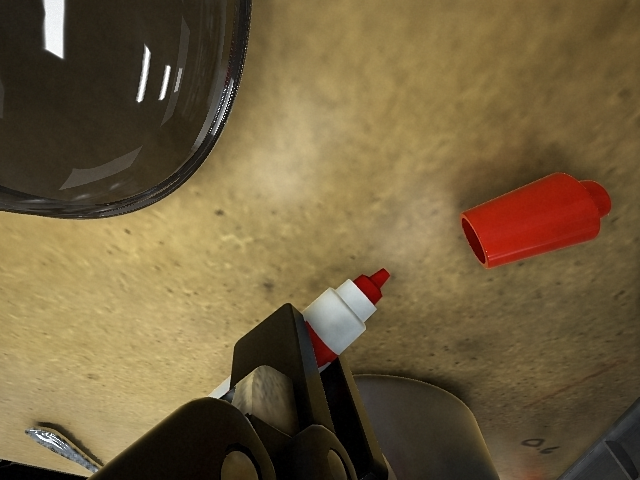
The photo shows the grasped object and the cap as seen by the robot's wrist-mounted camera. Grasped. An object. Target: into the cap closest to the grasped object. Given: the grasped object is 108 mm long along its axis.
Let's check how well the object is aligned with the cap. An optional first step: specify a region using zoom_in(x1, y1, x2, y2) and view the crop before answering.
zoom_in(280, 150, 510, 380)
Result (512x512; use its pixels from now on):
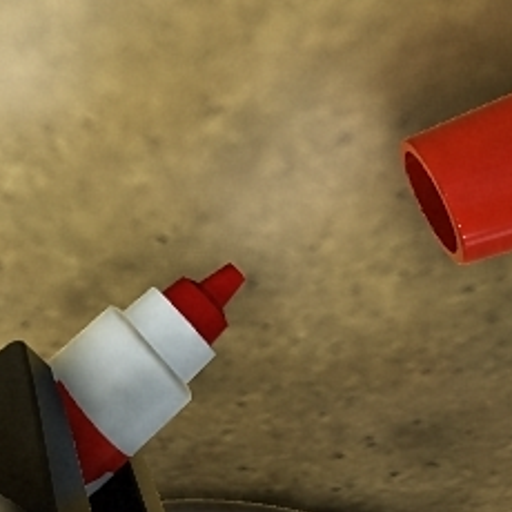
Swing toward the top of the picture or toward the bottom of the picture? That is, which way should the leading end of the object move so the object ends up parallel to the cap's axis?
Down
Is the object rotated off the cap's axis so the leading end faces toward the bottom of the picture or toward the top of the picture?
Up
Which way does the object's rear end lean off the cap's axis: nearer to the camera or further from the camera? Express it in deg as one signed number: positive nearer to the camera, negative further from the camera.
17
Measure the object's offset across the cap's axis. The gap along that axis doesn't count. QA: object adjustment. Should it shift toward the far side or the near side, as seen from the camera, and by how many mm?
Near side, 2 mm
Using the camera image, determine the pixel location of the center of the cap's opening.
[429, 201]
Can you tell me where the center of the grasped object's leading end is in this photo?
[237, 271]
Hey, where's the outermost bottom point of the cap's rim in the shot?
[454, 253]
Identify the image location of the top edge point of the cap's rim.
[406, 151]
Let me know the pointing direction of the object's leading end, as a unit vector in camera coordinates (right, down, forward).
[0.75, -0.66, 0.06]
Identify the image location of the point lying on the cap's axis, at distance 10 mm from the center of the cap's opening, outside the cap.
[346, 230]
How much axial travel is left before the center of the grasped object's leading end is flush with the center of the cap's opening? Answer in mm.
25 mm
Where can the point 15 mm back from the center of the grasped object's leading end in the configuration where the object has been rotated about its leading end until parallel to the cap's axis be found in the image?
[139, 305]
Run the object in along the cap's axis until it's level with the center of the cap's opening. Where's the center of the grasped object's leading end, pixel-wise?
[427, 204]
